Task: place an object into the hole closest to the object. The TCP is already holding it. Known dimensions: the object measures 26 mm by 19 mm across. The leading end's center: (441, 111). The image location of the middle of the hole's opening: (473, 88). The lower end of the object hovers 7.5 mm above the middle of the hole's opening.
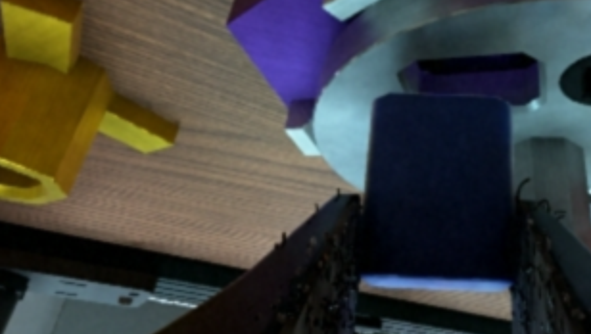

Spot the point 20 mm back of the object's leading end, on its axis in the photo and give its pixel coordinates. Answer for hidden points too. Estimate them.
(438, 214)

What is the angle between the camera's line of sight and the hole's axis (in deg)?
57

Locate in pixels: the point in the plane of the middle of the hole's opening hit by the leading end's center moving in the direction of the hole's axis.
(442, 80)

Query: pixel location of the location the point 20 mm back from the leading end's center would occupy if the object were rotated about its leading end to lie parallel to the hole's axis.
(437, 209)

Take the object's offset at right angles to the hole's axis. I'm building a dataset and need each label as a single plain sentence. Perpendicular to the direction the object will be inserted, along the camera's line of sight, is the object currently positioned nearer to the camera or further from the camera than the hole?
It is positioned nearer to the camera.

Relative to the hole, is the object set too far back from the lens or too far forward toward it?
Too far forward toward the lens, 3.0 mm.

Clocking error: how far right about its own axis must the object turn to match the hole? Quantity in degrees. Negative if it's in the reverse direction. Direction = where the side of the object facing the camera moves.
-11

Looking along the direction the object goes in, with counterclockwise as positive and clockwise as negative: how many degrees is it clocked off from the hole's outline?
-11°

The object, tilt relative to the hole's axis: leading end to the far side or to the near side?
near side

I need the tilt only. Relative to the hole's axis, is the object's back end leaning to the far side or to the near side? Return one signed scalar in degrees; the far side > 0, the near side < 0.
9

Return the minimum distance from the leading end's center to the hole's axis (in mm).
7.1
